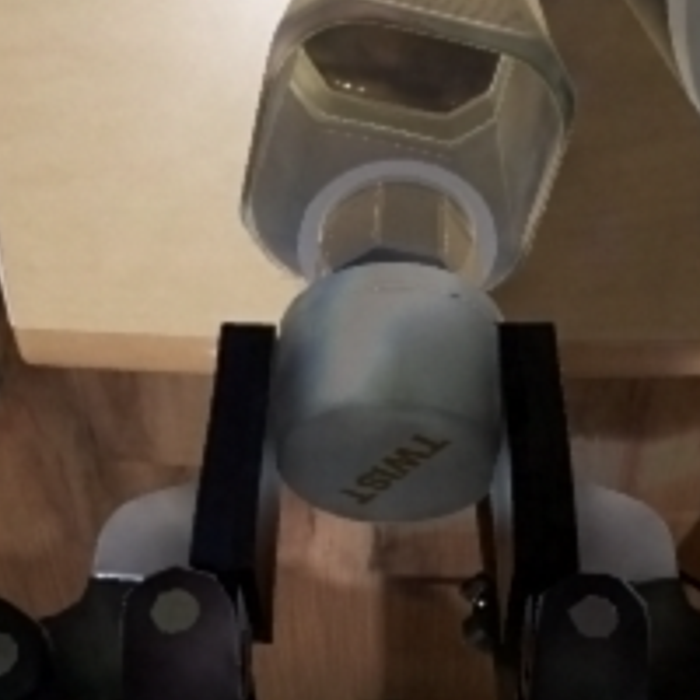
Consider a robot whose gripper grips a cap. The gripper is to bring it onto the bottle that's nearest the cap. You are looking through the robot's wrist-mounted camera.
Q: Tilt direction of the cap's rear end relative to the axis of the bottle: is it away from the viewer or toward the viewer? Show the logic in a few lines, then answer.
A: Leading end at (391, 340)
20 mm back along its center line: (389, 459)
If it were straight, that would be at (387, 431)
The difference has a component of 32.5 px away from the viewer
At about 6.05 px/mm, that's 32.5 / 6.05 = 5.4 mm
Its rear end leans asin(5.4 / 20) = 16° that way, so its leading end points toward the viewer
Answer: away

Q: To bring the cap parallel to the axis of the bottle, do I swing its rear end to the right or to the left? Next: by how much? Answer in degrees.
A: 2 deg left
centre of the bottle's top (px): (393, 317)
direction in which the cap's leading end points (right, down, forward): [0.01, -0.64, 0.77]
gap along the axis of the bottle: 6.3 mm
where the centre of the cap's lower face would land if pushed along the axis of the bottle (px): (393, 316)
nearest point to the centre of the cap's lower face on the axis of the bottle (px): (392, 341)
